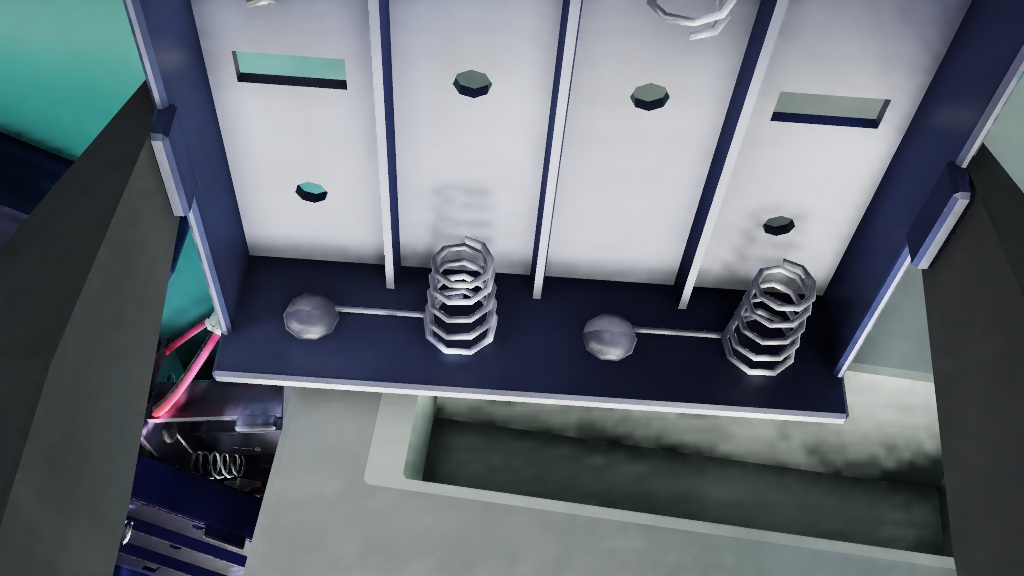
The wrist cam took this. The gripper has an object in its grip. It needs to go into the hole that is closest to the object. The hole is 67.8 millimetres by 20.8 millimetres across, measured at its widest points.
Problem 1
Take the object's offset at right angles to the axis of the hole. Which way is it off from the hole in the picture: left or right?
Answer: Left

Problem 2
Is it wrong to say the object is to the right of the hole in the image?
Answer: Yes

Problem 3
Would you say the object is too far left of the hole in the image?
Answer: Yes

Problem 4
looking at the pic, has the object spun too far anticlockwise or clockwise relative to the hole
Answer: anticlockwise

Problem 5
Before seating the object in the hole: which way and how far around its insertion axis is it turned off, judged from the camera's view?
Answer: counterclockwise 4°

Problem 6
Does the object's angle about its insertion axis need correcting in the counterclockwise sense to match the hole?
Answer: No.
